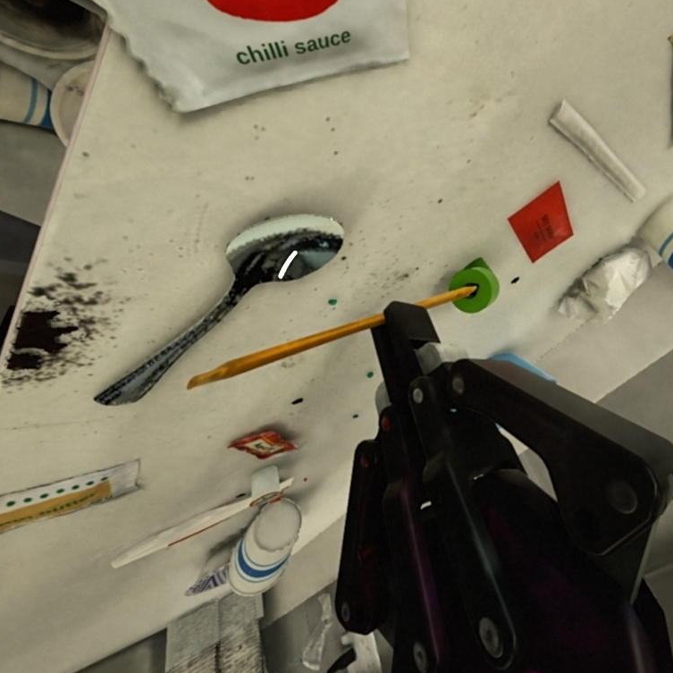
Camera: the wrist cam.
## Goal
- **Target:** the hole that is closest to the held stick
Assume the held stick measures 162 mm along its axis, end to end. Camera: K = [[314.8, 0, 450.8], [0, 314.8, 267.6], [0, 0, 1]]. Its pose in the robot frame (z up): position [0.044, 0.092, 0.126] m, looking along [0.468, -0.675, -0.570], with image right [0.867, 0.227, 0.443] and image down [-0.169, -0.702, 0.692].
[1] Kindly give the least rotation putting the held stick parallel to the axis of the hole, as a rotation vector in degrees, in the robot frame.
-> [-1, 5, -8]
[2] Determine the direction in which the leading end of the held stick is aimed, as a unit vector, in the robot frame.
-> [0.84, -0.42, -0.34]
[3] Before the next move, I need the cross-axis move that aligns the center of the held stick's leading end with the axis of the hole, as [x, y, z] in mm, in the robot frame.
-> [-3.4, -3.5, -1.4]
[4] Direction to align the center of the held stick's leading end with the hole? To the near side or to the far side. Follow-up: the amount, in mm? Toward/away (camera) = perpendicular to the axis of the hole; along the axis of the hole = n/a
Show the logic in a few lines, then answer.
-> Leading end at [471, 289], hole at [469, 291]
Gap along the axis ≈ 10.7 mm
Pushed straight in, it lands at [475, 288]
Its miss has a component of 6.7 px to the near side
Scale that way ≈ 1.31 px/mm
Offset = 6.7 / 1.31 = 5.1 mm
=> Far side, 5.1 mm
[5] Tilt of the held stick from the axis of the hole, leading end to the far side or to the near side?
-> Near side
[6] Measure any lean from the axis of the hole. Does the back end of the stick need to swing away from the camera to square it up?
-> No
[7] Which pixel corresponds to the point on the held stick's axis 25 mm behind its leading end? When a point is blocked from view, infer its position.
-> [454, 295]
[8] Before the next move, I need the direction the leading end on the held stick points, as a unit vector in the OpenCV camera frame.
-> [0.48, -0.08, 0.87]
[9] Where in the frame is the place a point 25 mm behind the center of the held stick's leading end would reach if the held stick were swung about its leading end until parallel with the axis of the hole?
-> [460, 293]
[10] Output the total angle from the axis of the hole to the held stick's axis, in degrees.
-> 10°
